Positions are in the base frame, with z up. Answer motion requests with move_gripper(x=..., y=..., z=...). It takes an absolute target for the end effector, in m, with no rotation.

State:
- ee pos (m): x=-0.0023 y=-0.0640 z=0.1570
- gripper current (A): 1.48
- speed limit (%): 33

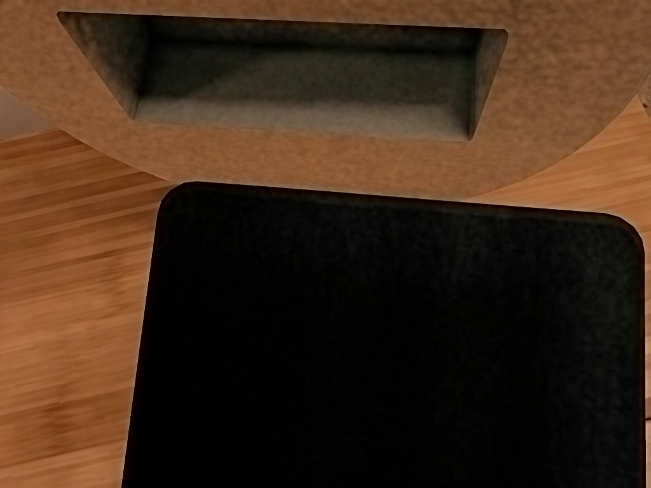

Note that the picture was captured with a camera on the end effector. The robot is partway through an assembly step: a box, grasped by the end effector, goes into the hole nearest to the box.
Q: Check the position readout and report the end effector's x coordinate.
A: -0.0023
